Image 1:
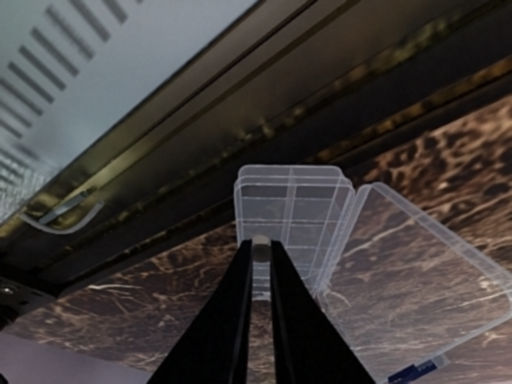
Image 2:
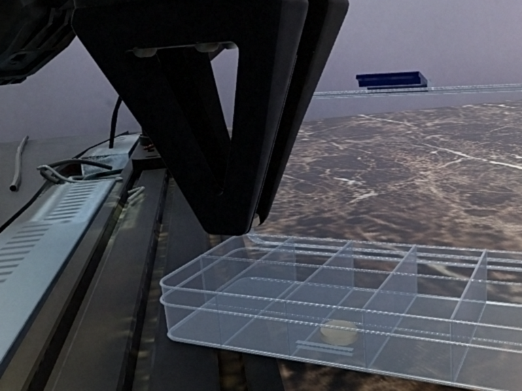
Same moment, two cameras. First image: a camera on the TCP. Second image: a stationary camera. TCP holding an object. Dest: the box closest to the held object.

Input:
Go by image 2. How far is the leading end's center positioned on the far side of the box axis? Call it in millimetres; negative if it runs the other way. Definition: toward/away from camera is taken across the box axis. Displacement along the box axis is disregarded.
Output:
3.2

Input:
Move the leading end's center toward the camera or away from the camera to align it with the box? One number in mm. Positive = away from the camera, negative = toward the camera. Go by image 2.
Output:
-3.2

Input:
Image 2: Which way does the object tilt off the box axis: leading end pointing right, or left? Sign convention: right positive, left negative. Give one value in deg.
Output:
4

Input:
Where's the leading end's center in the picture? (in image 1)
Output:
(261, 249)

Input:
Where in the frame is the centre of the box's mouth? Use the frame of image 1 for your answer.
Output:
(262, 234)

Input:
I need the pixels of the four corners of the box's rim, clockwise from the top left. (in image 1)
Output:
(237, 219), (289, 220), (285, 247), (239, 246)

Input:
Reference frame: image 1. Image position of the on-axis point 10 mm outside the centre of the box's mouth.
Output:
(262, 247)

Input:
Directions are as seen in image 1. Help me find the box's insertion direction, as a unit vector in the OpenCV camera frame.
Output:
[0.02, -0.61, 0.79]

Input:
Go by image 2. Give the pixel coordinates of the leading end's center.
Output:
(242, 228)

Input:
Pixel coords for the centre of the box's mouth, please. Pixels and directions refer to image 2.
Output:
(270, 278)

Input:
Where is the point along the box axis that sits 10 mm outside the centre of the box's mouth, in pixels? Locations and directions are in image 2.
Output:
(268, 250)

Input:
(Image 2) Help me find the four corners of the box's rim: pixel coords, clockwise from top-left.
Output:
(217, 291), (258, 261), (320, 266), (284, 299)

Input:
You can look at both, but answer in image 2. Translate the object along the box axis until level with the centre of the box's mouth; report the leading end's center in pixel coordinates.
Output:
(247, 277)

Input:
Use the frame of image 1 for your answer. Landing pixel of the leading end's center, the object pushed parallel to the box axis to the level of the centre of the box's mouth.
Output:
(261, 224)

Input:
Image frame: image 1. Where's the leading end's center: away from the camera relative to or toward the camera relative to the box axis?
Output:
Toward

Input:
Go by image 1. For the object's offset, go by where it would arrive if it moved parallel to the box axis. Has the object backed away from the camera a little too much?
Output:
No
